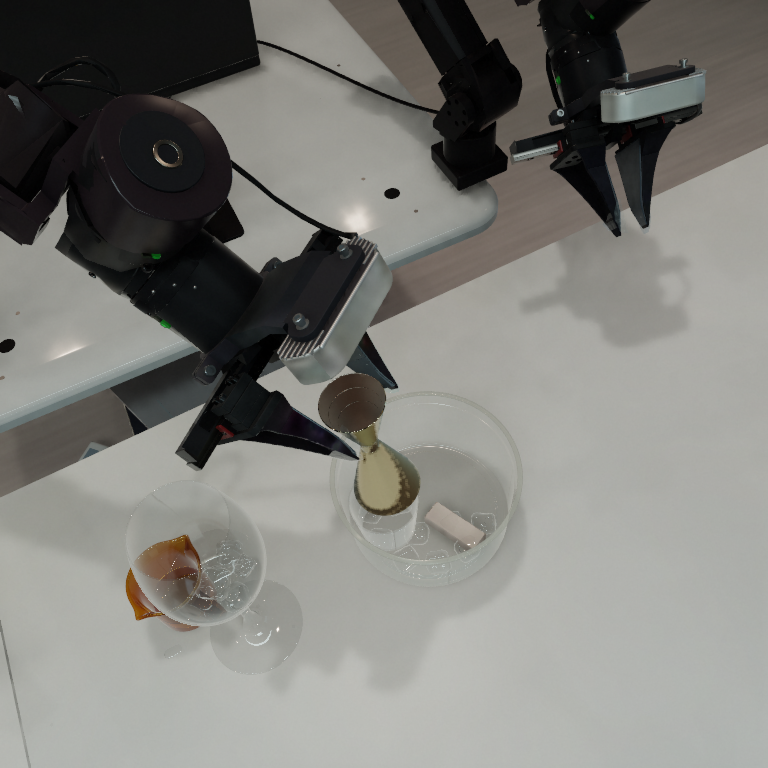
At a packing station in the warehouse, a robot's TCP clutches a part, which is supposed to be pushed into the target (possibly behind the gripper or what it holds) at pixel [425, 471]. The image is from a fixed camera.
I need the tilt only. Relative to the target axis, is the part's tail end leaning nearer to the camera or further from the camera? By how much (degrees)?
1° nearer
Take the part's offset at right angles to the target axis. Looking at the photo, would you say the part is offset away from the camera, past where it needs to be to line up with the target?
No
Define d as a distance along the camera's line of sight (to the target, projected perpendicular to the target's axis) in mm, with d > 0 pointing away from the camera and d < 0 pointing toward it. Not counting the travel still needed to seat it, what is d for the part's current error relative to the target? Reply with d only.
-12.1
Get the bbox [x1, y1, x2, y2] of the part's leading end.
[353, 453, 420, 515]
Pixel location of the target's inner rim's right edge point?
[516, 459]
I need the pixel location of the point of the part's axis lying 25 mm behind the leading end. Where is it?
[381, 469]
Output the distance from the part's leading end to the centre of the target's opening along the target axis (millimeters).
10.8
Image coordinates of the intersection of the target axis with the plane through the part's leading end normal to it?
[424, 464]
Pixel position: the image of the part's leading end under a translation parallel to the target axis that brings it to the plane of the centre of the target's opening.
[388, 489]
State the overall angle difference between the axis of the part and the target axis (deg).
6
